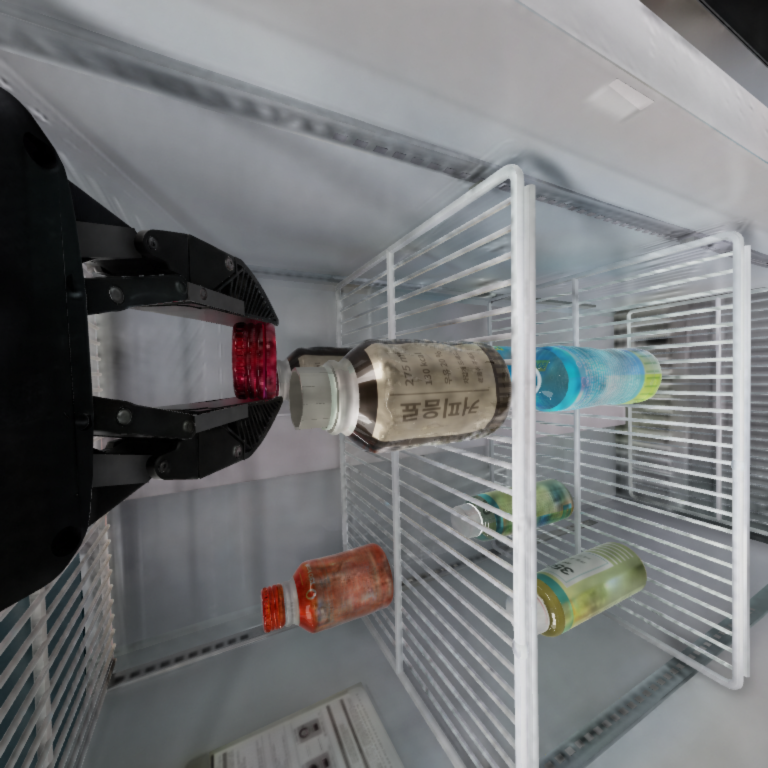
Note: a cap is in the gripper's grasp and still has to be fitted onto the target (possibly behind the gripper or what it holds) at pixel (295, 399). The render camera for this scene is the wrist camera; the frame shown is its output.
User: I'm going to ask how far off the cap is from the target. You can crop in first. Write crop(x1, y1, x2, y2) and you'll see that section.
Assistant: crop(190, 250, 410, 470)
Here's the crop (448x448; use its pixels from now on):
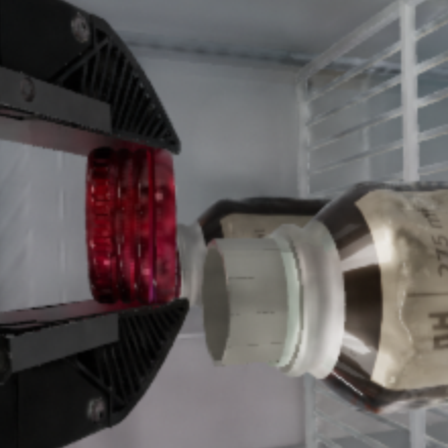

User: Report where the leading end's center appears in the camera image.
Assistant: (173, 226)

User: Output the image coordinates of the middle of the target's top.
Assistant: (214, 303)

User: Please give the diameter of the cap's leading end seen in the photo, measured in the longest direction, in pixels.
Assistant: 153

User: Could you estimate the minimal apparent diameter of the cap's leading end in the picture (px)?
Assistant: 10

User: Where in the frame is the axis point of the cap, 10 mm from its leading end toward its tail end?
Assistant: (131, 226)

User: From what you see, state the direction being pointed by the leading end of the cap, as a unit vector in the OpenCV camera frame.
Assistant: [0.94, -0.02, 0.35]

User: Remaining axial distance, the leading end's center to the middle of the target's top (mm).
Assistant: 9 mm

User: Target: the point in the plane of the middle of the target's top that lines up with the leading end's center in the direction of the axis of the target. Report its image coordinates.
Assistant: (212, 226)

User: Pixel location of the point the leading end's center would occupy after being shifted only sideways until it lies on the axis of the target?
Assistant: (176, 305)

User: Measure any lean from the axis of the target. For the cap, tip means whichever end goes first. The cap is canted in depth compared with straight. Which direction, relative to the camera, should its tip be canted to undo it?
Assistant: Away from the camera

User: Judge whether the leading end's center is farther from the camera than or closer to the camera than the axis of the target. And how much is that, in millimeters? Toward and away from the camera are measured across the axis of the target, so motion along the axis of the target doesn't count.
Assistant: Hard to tell from this view: probably between 2 mm closer and 8 mm farther. A closer look or another angle would help.
